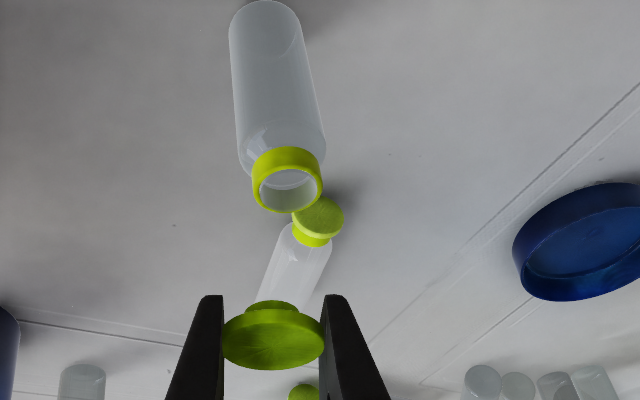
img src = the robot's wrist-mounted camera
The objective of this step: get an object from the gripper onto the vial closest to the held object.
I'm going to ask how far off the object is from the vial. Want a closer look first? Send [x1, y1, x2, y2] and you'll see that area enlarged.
[110, 90, 380, 360]
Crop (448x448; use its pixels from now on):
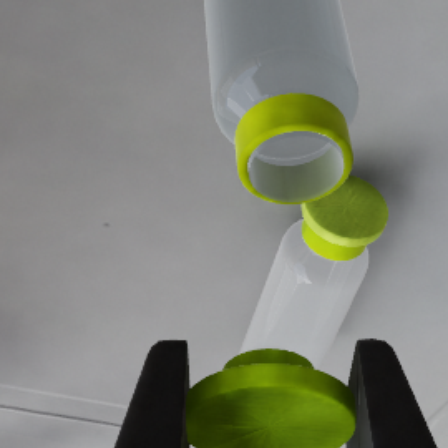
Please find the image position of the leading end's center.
(268, 370)
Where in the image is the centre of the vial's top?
(296, 167)
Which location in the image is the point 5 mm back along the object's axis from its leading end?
(269, 415)
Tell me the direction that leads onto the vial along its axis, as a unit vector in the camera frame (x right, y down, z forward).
[-0.15, -0.73, 0.67]
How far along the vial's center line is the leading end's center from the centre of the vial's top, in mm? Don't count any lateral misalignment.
29 mm
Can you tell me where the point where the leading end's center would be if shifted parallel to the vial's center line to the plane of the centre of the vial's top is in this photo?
(245, 170)
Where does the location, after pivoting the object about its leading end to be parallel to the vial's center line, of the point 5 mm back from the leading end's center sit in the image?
(273, 413)
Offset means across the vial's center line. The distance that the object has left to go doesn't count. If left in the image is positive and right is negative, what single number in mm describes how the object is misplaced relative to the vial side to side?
+6 mm
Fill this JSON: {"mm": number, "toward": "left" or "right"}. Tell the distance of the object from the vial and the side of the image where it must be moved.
{"mm": 6, "toward": "right"}
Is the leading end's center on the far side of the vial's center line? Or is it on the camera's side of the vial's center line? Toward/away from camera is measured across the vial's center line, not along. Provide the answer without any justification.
camera's side
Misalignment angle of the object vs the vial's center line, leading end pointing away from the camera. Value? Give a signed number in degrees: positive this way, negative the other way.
-4
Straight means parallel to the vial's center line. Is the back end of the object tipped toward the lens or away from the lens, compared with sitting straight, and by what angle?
Away from the lens, 4°
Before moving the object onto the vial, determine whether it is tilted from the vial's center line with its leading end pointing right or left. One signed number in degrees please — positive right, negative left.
6
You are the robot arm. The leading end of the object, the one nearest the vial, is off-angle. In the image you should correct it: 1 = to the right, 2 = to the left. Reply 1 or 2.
2
